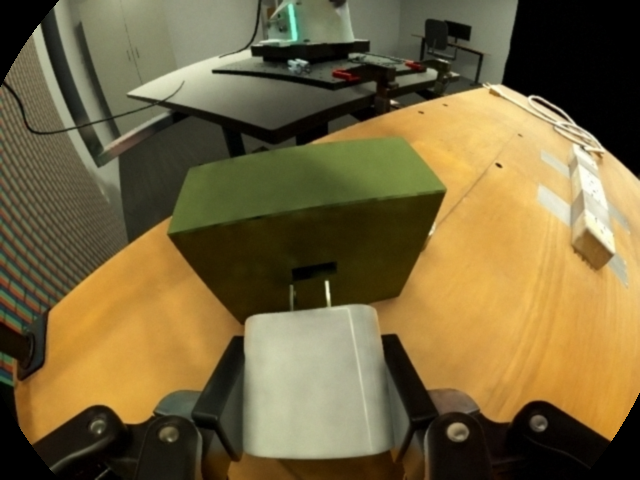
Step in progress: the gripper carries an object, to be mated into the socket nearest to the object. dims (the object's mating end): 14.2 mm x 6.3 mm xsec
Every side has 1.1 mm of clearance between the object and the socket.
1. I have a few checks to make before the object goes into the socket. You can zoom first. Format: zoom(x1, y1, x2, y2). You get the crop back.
zoom(190, 180, 420, 410)
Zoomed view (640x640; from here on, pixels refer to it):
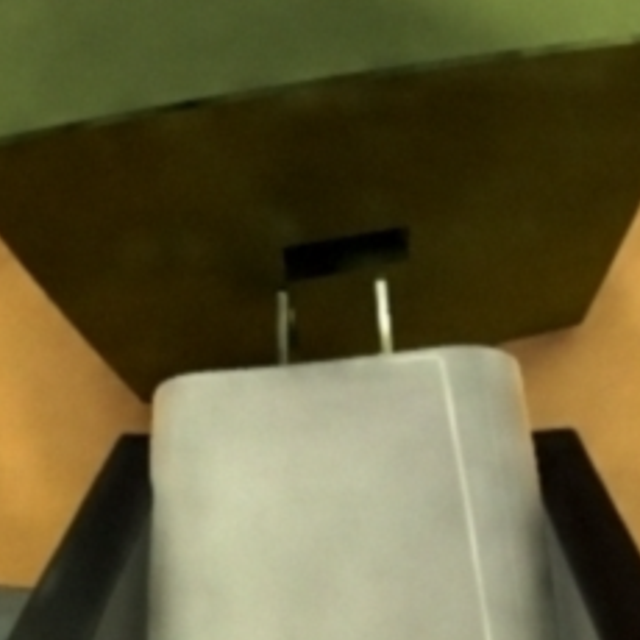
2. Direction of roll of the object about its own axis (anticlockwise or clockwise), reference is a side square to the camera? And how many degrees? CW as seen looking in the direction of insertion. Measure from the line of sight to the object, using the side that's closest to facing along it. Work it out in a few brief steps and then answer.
Across its leading end, its midline runs from (281, 291) to (388, 278)
Square to the camera, that would run from (280, 287) to (388, 282)
So it's rolled about 9° anticlockwise
Answer: anticlockwise, 9°
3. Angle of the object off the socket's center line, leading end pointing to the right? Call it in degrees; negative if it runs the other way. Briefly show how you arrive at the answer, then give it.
Leading end at (334, 285)
30 mm back along its center line: (346, 514)
If it were straight, that would be at (377, 510)
The difference has a component of 30.8 px to the left
At about 8.93 px/mm, that's 30.8 / 8.93 = 3.4 mm
Its tail end leans asin(3.4 / 30) = 7° that way, so its leading end points to the right
Answer: 7
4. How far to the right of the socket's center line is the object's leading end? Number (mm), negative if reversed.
-2.1
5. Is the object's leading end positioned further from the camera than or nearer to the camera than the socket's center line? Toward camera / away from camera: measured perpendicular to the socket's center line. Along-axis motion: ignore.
further
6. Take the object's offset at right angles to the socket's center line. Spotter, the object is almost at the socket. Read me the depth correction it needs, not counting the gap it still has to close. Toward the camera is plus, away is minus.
+4.3 mm
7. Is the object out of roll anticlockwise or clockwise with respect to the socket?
anticlockwise
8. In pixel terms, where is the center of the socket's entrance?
(345, 255)
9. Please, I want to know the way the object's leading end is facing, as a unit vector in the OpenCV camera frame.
[-0.06, -0.78, 0.62]
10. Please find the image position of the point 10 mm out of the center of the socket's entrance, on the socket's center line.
(359, 324)
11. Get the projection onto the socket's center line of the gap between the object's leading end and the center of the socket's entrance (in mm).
1.6 mm
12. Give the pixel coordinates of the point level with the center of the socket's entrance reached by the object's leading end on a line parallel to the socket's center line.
(332, 275)
